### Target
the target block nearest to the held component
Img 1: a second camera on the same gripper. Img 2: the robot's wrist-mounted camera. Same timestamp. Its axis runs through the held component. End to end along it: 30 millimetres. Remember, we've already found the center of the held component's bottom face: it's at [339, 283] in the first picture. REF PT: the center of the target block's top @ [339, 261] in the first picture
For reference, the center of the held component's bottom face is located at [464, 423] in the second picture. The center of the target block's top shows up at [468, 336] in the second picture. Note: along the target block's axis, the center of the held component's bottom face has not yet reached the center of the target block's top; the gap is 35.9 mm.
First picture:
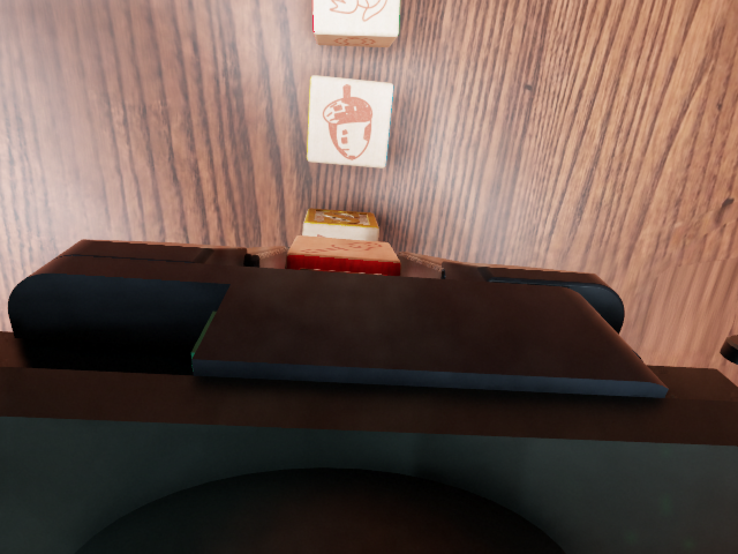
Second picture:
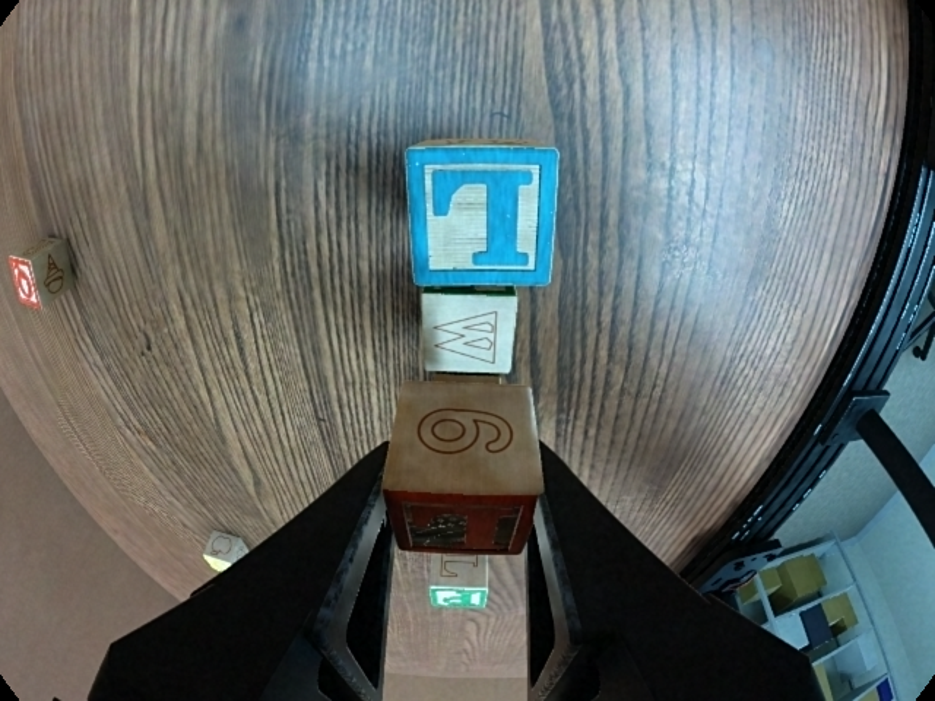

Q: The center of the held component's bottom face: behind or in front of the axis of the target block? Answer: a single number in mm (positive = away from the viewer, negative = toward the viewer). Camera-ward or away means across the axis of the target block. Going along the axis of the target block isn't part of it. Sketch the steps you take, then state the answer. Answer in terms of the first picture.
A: The first picture: leading end at [339, 283], target block at [339, 261]
The second picture: leading end at [464, 423], target block at [468, 336]
Let g be the gap along the axis, d the offset away from the first picture's camera, and s the offset to the right in the first picture
s ≈ 0.2 mm
In the first picture it looks 7.1 mm out along the axis: 0.3 g + 0.96 d = 7.1
In the second picture it looks 21.9 mm out along the axis: 0.52 g - 0.85 d + 0.07 s = 21.9
Solving: g = 35.9 mm, d = -3.8 mm
=> -3.8
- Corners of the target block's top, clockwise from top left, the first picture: [302, 221], [380, 227], [373, 299], [299, 294]
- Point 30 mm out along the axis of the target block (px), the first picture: [339, 288]
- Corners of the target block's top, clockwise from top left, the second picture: [420, 293], [518, 296], [510, 375], [423, 372]
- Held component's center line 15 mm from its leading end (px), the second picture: [463, 472]
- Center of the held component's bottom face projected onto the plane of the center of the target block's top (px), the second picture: [468, 346]
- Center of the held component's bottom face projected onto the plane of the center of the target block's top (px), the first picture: [339, 252]
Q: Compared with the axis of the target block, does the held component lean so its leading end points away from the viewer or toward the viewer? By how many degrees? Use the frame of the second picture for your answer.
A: 5° toward
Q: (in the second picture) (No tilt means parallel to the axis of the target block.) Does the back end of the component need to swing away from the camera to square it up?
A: No
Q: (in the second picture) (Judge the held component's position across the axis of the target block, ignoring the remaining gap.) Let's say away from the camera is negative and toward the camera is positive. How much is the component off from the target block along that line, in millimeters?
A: -3.7 mm
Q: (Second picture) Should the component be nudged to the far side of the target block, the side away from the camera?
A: No
